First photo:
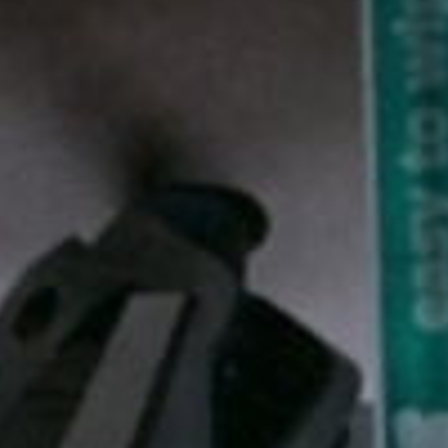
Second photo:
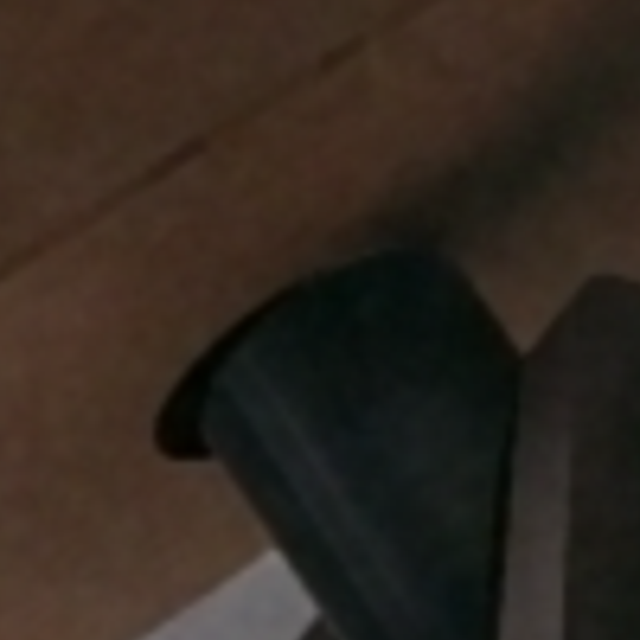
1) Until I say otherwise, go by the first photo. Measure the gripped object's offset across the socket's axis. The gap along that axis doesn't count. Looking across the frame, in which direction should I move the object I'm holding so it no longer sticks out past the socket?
To the right.

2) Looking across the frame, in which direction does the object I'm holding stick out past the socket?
To the left.

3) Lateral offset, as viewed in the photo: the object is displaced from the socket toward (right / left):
Left

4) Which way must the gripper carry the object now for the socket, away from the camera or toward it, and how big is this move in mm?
Away from the camera, 1.6 mm.

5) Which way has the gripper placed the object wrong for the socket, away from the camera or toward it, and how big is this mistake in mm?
Toward the camera, 1.6 mm.

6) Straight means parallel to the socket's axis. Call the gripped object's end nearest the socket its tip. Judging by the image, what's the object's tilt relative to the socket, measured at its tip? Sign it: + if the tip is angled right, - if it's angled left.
6°
